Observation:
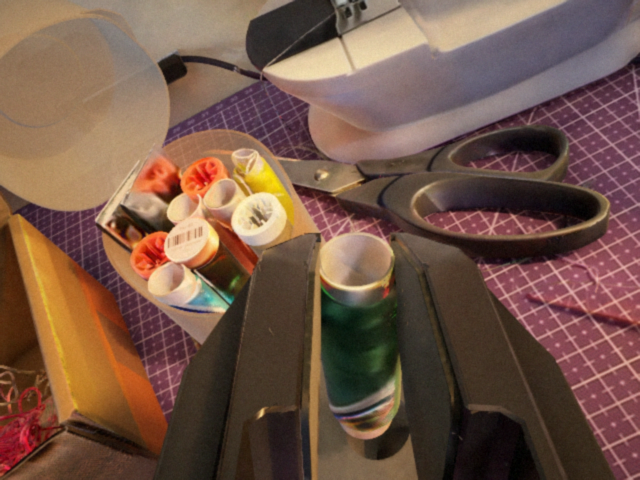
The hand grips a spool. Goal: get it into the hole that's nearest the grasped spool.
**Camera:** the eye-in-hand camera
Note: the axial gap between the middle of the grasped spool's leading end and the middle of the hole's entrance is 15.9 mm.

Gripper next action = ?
Swing the spool's upper end 15° left and 8° toward the bottom of the picture, pivoting on its lower end. Shift the spool 1.2 mm left and 2.1 mm toward the top of the picture. Then push it straight in.
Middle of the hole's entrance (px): (377, 424)
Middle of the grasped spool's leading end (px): (365, 413)
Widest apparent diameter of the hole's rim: 70 px
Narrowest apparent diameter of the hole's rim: 65 px
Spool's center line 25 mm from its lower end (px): (361, 357)
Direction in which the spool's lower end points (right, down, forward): [0.09, 0.69, 0.72]
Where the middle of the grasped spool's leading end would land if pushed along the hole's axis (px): (381, 431)
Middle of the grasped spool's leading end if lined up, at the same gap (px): (360, 405)
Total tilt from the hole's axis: 17°
